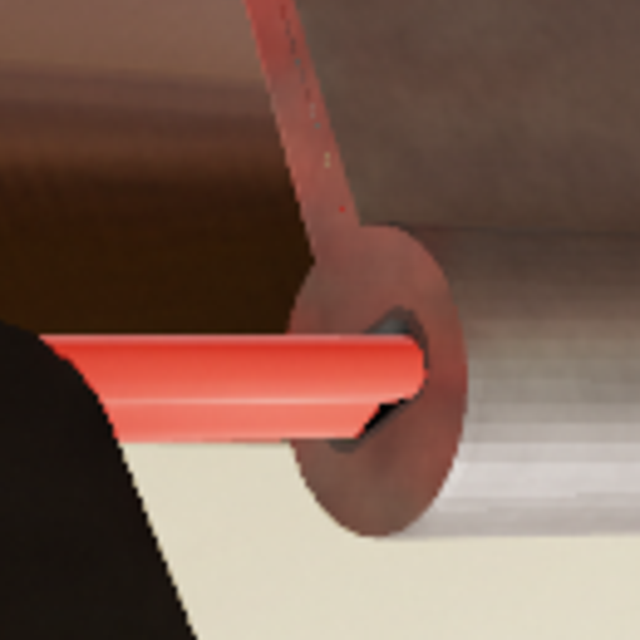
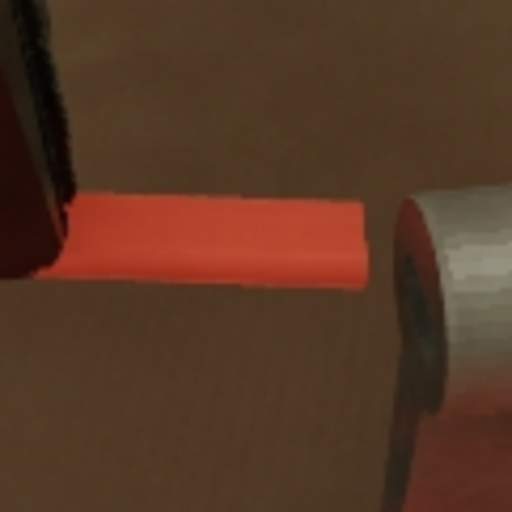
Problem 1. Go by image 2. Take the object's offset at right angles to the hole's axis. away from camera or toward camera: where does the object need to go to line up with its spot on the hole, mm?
toward camera, 0.7 mm

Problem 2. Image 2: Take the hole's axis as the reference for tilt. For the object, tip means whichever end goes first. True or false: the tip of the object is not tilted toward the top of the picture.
True

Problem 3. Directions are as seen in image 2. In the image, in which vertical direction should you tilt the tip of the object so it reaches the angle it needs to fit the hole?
Up

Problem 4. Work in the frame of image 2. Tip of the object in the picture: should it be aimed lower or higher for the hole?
higher

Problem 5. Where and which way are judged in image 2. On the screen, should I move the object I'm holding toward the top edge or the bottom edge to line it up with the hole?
bottom
